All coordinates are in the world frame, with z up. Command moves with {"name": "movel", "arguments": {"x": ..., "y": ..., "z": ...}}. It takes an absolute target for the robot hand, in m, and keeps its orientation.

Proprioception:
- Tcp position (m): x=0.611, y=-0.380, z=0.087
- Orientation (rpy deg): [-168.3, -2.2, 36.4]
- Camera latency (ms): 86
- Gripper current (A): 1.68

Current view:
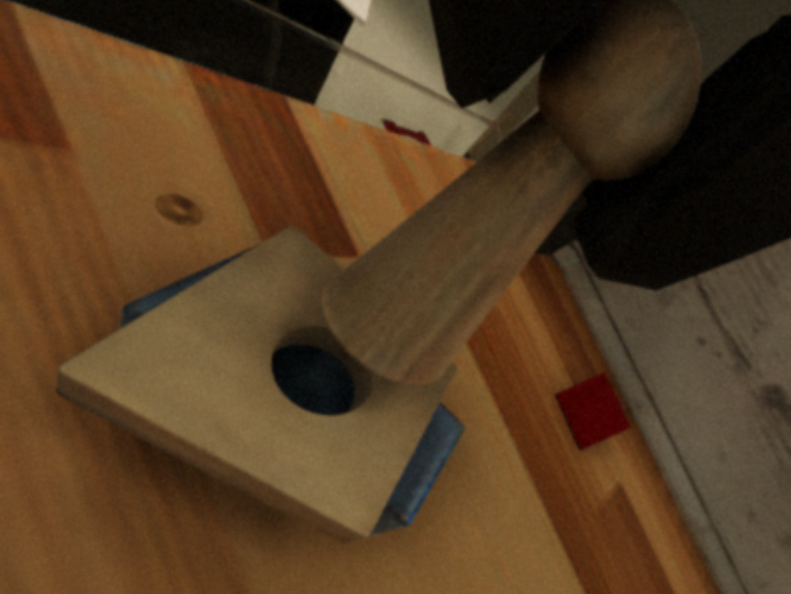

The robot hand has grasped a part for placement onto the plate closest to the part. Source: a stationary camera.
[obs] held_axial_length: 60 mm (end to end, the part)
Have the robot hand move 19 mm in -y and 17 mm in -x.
{"name": "movel", "arguments": {"x": 0.594, "y": -0.399, "z": 0.087}}
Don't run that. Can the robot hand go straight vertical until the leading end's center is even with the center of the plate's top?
{"name": "movel", "arguments": {"x": 0.611, "y": -0.380, "z": 0.074}}
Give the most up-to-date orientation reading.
[-168.3, -2.2, 36.4]
